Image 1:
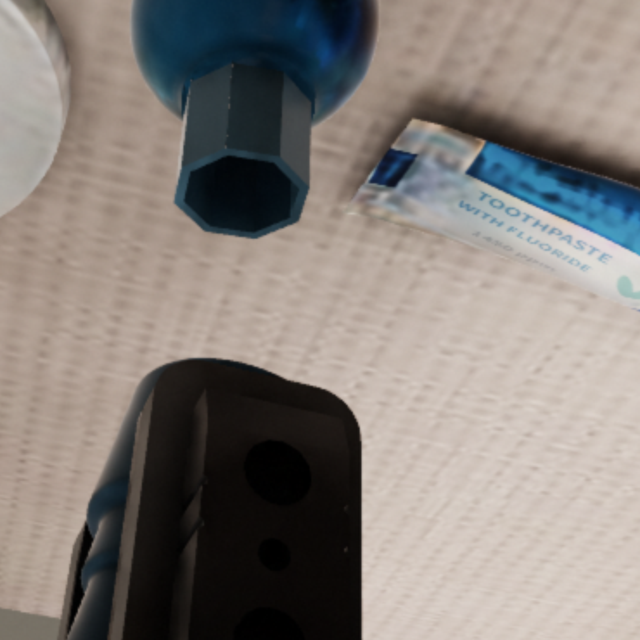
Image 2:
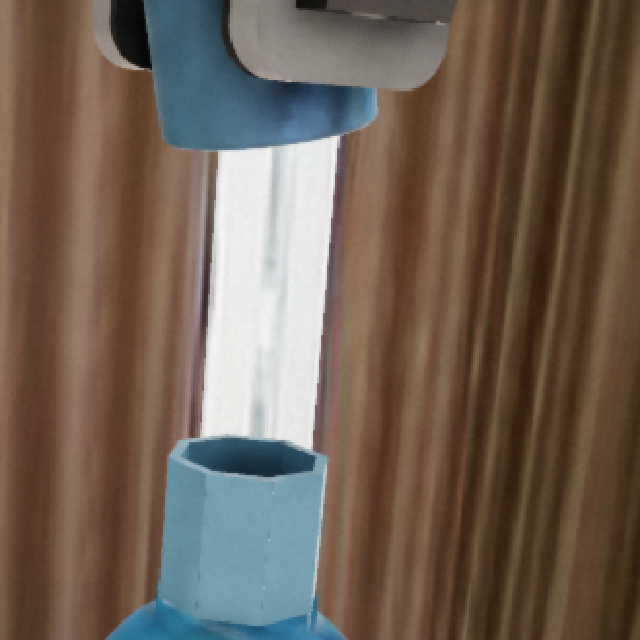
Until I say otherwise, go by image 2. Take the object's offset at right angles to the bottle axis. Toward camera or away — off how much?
2.6 mm away from the camera.
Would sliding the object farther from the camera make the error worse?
Yes
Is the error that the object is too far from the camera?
Yes
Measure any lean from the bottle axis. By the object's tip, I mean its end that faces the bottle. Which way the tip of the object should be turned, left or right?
It should be turned to the left.
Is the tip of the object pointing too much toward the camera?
No
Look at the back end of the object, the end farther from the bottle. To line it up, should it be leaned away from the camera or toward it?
Away
